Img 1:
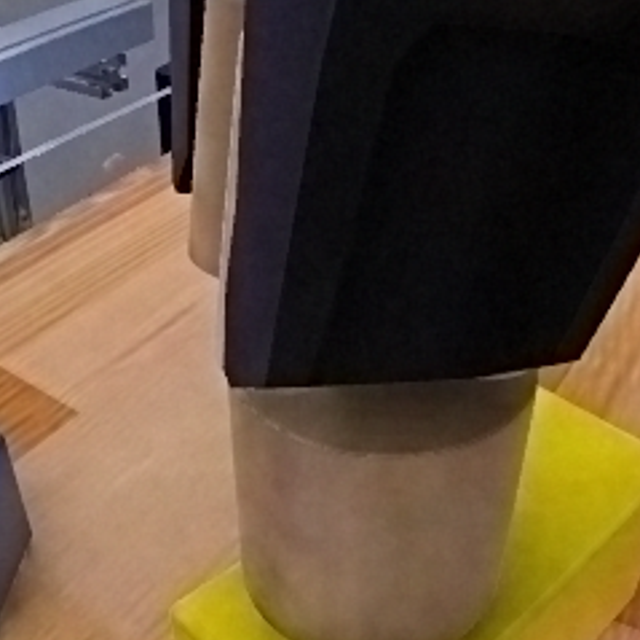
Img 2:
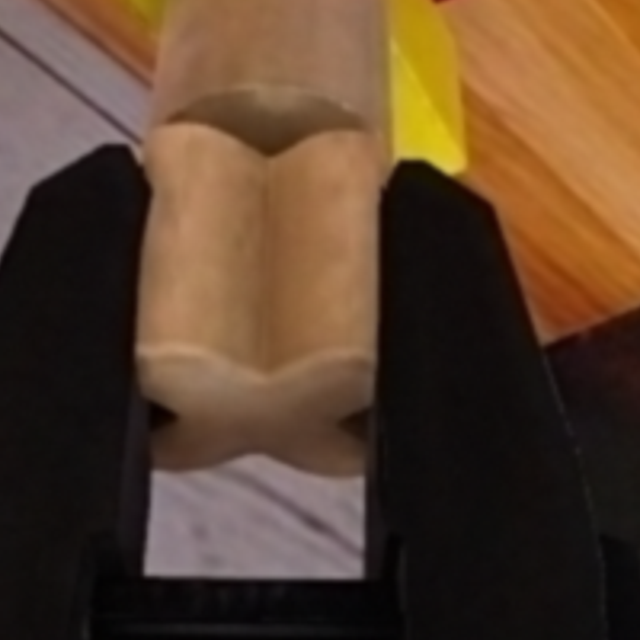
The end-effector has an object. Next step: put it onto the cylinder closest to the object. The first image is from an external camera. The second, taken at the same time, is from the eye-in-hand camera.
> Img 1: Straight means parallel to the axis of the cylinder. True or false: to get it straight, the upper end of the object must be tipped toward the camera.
True
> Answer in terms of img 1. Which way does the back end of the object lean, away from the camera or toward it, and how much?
Away from the camera, 3 degrees.
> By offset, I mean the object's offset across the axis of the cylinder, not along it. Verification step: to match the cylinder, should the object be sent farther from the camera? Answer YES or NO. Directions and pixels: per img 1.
YES
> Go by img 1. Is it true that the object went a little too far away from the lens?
No
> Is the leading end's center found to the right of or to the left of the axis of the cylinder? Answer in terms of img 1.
Left
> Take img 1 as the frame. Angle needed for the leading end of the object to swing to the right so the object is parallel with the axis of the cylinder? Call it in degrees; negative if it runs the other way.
+7
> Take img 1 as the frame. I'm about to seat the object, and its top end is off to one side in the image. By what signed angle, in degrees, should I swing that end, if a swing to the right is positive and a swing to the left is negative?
-7°
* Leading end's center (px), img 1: (352, 298)
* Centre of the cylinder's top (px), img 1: (383, 347)
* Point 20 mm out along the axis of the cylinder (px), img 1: (392, 142)
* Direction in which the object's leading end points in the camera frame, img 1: [-0.11, 0.90, 0.43]
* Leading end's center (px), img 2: (265, 199)
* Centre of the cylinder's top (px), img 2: (268, 177)
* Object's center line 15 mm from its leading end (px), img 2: (260, 325)
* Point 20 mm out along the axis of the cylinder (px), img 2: (259, 326)
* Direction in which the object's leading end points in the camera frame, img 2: [0.01, -0.74, 0.67]
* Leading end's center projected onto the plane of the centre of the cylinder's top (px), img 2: (268, 158)
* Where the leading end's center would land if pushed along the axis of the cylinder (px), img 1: (351, 353)
